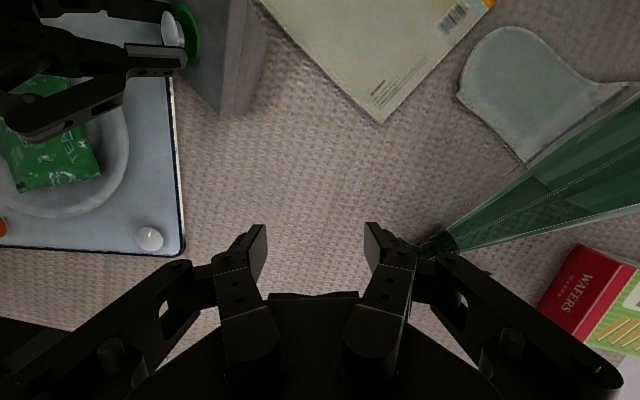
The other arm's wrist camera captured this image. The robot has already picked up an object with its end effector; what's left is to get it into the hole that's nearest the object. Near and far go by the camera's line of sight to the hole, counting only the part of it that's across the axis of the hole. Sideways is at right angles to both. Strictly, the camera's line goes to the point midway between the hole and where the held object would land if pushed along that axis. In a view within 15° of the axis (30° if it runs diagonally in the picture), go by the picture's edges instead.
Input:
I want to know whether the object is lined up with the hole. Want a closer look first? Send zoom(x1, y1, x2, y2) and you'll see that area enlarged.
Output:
zoom(130, 0, 230, 100)
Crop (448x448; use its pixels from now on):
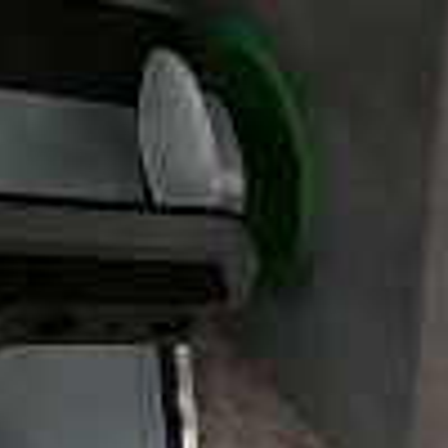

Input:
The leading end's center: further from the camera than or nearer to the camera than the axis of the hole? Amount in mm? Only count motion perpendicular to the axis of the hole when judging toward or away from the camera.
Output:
2.3 mm further

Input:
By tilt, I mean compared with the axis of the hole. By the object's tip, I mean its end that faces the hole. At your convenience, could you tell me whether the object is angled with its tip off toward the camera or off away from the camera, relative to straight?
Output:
Toward

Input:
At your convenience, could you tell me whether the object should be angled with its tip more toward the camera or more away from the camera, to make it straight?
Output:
Away

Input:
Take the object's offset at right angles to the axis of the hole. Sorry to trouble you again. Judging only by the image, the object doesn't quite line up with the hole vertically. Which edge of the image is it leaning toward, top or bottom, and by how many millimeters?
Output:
Bottom, 1.1 mm

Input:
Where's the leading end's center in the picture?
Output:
(221, 163)

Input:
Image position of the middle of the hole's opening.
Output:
(252, 157)

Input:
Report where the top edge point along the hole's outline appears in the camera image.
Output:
(229, 45)

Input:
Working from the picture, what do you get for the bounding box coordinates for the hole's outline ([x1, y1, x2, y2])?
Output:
[203, 46, 302, 261]

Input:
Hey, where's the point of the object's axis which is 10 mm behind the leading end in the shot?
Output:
(155, 156)

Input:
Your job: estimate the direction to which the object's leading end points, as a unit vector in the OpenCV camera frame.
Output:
[0.72, -0.28, 0.63]

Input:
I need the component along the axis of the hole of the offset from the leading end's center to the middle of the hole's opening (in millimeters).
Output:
4.4

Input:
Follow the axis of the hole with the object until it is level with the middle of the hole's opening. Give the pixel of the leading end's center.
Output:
(247, 165)

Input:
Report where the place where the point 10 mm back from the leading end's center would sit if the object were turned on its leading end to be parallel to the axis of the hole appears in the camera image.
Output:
(159, 160)
